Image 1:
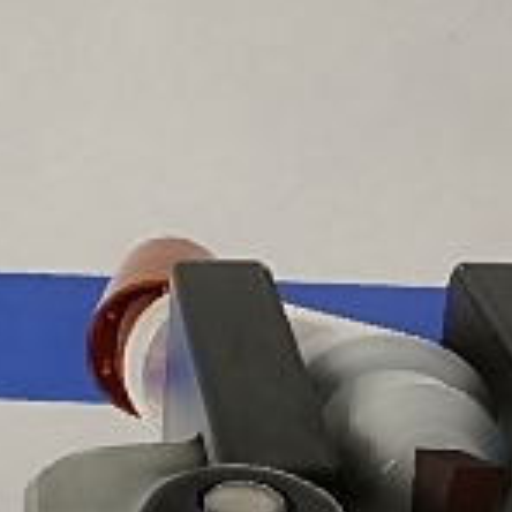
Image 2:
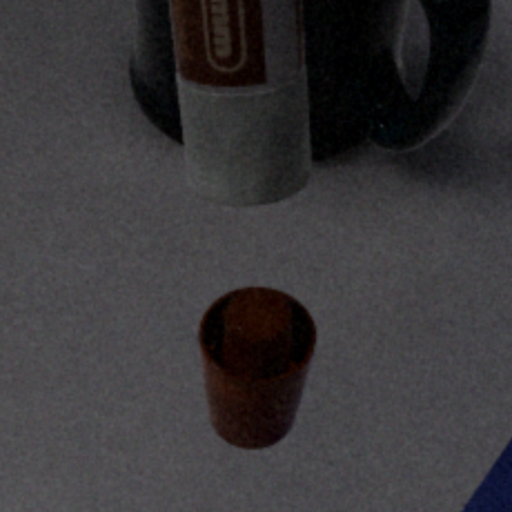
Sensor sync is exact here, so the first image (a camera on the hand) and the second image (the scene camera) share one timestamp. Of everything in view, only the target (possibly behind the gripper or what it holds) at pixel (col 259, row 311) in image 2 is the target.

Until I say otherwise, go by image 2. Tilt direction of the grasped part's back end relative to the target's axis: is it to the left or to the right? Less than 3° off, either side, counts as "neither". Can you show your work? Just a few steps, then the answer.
Leading end at (250, 177)
20 mm back along its center line: (239, 44)
If it were straight, that would be at (255, 68)
The difference has a component of 17.9 px to the left
At about 7.69 px/mm, that's 17.9 / 7.69 = 2.3 mm
Its back end leans asin(2.3 / 20) = 7° that way, so its leading end points to the right
Answer: left
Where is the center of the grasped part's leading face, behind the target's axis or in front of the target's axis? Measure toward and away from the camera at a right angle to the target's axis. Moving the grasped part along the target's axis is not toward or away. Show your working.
Image 2: leading end at (250, 177), target at (259, 311)
Image 1: leading end at (203, 365), target at (157, 367)
Let g be the gap along the axis, d the offset away from image 2's camera, and s the offset to the right in image 2
s ≈ -2.4 mm
In image 2 it looks 18.9 mm out along the axis: 0.6 g + 0.8 d + 0.01 s = 18.9
In image 1 it looks -1.2 mm out along the axis: 0.36 g - 0.67 d + 0.65 s = -1.2
Solving: g = 18.8 mm, d = 9.6 mm
Answer: behind
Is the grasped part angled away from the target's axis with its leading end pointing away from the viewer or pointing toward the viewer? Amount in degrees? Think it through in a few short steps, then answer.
Leading end at (250, 177)
20 mm back along its center line: (239, 44)
If it were straight, that would be at (255, 68)
The difference has a component of 30.3 px away from the viewer
At about 4.83 px/mm, that's 30.3 / 4.83 = 6.3 mm
Its back end leans asin(6.3 / 20) = 18° that way, so its leading end points toward the viewer
Answer: toward, 18°
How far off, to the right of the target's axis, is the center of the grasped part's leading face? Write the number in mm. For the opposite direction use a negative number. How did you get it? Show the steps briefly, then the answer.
Leading end at (250, 177), target at (259, 311)
Gap along the axis ≈ 19.0 mm
Pushed straight on, it lands at (246, 262)
Its miss has a component of 15.8 px to the left
Scale that way ≈ 6.52 px/mm
Offset = 15.8 / 6.52 = 2.4 mm
Answer: -2.4
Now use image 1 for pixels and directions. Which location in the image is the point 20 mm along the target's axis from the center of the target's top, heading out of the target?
(145, 431)
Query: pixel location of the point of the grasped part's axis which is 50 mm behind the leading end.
(285, 407)
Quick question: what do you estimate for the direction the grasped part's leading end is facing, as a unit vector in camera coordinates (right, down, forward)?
[-0.06, -0.09, 0.99]
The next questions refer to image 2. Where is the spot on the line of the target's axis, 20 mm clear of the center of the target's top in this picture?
(265, 223)
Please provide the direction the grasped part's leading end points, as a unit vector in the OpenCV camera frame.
[0.04, 0.88, 0.47]
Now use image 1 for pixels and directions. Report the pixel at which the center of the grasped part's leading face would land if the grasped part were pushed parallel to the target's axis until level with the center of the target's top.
(211, 308)
